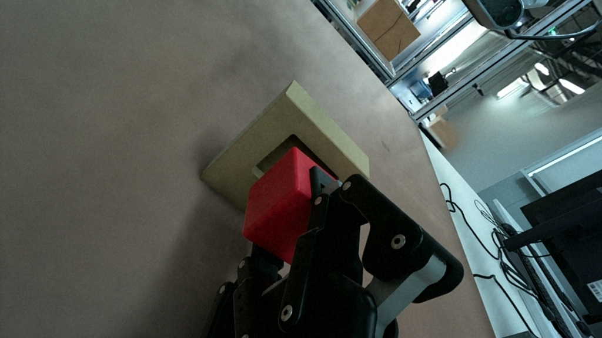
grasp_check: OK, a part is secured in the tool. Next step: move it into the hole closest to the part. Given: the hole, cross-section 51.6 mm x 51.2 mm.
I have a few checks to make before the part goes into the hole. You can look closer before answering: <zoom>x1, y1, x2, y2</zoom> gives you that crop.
<zoom>230, 90, 410, 270</zoom>
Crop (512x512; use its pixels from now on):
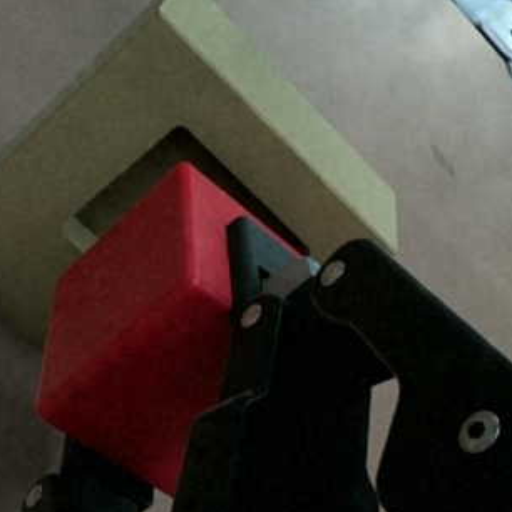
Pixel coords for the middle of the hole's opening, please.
[182, 240]
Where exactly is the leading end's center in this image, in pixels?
[187, 273]
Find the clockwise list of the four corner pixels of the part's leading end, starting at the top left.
[54, 279], [182, 155], [319, 268], [191, 373]
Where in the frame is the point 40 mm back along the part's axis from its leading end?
[193, 379]
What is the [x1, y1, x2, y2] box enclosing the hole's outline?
[56, 122, 314, 341]
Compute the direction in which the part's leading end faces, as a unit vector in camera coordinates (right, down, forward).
[-0.05, -0.53, 0.85]
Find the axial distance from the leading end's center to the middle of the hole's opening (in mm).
18.7 mm
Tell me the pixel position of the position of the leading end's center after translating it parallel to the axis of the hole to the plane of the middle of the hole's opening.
[199, 234]
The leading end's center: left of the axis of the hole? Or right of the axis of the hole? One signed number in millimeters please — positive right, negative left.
3.9
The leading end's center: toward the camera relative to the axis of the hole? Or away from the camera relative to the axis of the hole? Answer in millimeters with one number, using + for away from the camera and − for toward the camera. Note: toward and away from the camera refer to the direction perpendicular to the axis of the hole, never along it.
-3.7
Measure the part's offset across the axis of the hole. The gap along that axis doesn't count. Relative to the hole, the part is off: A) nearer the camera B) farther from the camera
A
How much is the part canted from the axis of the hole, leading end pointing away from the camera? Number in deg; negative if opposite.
4
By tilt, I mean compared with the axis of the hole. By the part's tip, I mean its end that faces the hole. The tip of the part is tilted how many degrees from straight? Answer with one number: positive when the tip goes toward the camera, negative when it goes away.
-4°
